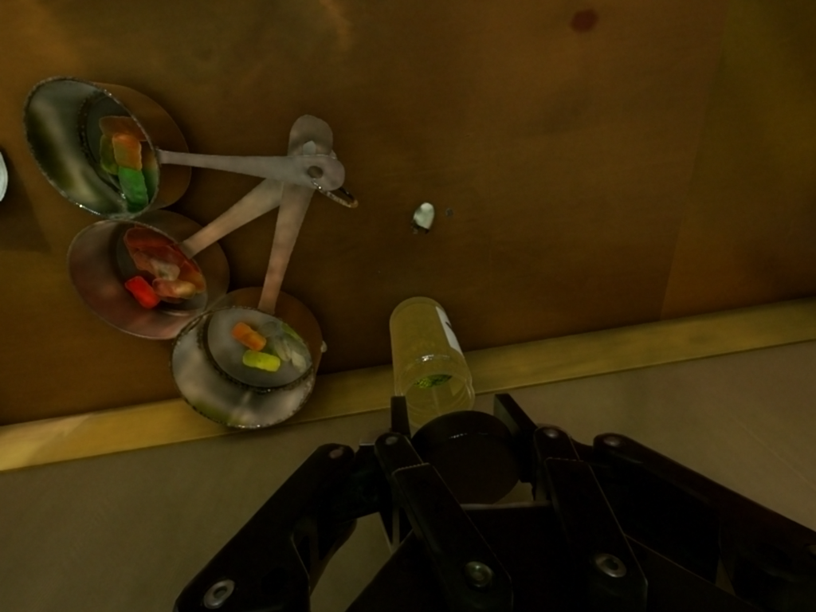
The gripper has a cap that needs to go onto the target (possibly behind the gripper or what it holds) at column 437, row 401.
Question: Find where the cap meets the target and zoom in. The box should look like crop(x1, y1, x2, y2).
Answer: crop(350, 290, 560, 500)
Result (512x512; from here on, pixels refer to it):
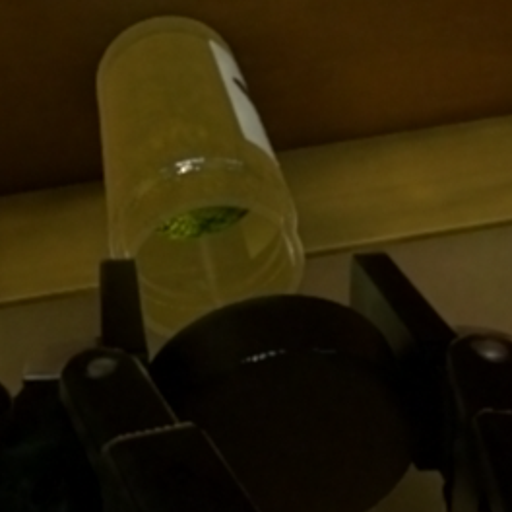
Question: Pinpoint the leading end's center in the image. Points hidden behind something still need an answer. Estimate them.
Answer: [267, 393]
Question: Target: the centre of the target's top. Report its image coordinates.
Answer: [212, 273]
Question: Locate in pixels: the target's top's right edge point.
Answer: [303, 250]
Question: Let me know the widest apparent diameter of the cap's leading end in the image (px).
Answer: 262
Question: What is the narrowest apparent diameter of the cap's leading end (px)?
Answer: 183
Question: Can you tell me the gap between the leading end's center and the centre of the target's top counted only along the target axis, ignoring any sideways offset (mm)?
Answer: 34.3
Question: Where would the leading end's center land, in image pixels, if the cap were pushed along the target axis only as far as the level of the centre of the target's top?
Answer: [230, 257]
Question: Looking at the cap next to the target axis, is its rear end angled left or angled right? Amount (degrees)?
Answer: 0°
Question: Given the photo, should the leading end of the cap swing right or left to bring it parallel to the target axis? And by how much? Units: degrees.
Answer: 0°
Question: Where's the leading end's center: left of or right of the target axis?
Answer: right
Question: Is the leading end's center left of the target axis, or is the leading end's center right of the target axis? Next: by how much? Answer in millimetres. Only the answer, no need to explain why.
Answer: 4.2 mm right
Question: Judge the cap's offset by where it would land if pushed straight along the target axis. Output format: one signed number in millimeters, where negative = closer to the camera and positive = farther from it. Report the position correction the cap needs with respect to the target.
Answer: 2.9
